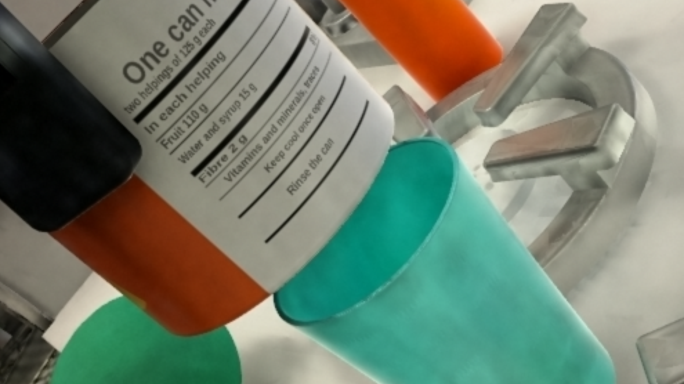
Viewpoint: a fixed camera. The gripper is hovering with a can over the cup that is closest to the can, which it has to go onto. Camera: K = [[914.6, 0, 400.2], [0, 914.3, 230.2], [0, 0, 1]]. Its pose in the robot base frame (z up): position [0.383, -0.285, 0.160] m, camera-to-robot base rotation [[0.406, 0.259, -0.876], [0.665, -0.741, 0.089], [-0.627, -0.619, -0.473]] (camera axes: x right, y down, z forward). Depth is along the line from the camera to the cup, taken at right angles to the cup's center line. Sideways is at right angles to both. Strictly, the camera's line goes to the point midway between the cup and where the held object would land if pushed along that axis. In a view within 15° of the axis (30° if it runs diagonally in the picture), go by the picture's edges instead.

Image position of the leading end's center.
x=278, y=214
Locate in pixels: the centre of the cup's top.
x=360, y=226
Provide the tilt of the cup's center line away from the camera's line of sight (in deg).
64
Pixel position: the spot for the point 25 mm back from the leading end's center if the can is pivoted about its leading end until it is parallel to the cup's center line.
x=190, y=134
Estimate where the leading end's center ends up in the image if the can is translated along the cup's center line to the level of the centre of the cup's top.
x=309, y=242
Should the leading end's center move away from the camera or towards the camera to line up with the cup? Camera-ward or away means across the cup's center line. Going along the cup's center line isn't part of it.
towards
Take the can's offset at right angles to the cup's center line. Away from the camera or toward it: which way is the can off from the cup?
away
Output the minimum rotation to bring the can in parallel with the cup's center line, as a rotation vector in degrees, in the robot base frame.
[1, 4, 0]
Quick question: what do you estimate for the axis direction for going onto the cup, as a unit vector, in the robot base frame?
[0.00, 0.00, -1.00]
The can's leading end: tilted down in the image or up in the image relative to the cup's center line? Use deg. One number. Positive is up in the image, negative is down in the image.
-1
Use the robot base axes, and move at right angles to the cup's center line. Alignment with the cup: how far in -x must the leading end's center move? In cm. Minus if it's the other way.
-1.29
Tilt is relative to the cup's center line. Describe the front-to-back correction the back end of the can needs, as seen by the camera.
Leaning toward the camera
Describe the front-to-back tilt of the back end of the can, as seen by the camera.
Leaning away from the camera
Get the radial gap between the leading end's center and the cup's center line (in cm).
1.59
